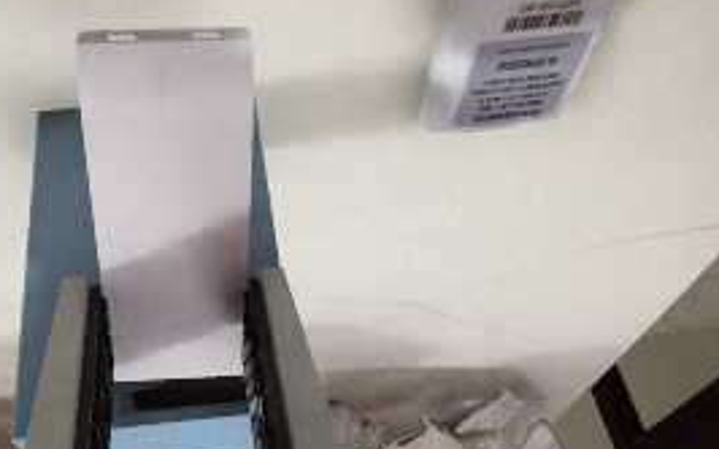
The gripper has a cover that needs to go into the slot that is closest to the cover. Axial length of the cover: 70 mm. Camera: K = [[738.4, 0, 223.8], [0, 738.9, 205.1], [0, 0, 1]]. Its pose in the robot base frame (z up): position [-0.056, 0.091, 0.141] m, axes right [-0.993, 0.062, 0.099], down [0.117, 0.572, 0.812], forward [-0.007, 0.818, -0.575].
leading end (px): (179, 374)
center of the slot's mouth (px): (197, 390)
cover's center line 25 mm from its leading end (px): (174, 276)
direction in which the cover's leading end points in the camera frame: [-0.01, 0.82, 0.57]
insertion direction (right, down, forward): [0.06, 0.57, 0.82]
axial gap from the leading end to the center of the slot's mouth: 9.0 mm
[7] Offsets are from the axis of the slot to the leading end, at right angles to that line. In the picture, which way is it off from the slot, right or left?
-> left
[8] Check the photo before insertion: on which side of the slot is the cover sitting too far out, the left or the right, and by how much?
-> The left, 2.7 mm
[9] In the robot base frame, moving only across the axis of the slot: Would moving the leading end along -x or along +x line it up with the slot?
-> -x
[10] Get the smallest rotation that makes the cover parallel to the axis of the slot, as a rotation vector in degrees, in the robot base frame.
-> [-20, 0, 6]
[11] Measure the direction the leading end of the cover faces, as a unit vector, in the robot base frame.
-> [0.10, 0.94, 0.34]
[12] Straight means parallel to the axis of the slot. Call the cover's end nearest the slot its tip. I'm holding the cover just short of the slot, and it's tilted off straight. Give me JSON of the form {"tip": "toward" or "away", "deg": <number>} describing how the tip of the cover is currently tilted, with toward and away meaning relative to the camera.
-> {"tip": "toward", "deg": 19}
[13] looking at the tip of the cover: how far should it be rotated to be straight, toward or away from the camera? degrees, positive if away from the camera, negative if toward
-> +19°
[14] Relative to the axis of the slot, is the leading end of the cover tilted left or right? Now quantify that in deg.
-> 9° left
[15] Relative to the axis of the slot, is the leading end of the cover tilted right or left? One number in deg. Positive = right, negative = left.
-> -9
